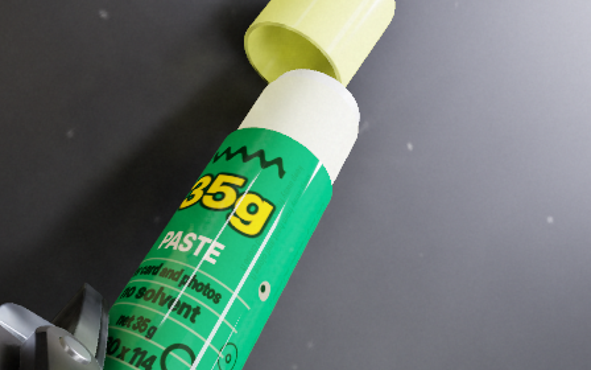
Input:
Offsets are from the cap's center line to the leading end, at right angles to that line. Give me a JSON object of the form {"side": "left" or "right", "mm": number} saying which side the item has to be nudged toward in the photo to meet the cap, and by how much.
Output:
{"side": "left", "mm": 11.4}
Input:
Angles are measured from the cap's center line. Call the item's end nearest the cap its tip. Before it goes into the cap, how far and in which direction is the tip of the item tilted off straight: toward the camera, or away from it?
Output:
12° away from the camera
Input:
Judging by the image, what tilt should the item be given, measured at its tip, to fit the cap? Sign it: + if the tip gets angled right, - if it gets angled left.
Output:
3°
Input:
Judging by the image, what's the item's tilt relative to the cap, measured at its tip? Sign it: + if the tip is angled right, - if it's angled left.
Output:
-3°
